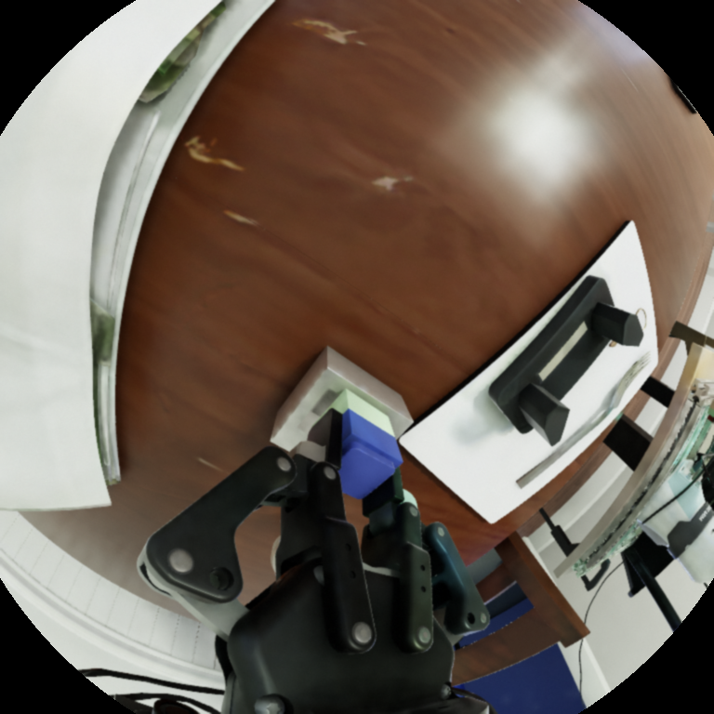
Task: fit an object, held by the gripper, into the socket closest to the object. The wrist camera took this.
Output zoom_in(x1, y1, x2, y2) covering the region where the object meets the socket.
zoom_in(240, 310, 440, 510)
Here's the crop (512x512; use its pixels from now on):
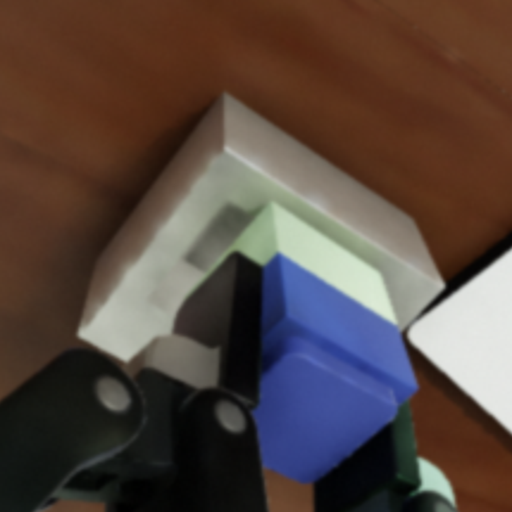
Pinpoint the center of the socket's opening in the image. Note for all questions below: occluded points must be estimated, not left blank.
x=244, y=287
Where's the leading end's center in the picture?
x=282, y=285
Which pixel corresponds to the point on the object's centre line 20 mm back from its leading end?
x=289, y=341
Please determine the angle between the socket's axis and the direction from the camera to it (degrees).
34.5
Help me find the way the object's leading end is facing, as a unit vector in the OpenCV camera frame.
[-0.10, -0.39, 0.92]
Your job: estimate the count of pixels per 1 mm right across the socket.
4.4
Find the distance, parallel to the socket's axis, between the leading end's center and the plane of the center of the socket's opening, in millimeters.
2 mm
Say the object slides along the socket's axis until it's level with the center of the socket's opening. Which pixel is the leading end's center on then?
x=281, y=281
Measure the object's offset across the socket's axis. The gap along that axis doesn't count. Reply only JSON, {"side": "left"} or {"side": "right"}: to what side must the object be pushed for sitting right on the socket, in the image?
{"side": "left"}
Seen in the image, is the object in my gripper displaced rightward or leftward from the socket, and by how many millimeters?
Rightward, 9 mm
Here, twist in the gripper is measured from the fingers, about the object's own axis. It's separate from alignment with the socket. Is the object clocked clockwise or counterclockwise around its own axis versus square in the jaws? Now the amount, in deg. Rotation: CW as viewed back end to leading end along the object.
0.4 degrees counterclockwise
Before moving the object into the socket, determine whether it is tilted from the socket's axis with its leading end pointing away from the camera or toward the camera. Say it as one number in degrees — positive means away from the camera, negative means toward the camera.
-1.3
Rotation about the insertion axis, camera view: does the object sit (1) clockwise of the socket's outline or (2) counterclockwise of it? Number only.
1
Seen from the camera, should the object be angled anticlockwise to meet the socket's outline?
Yes
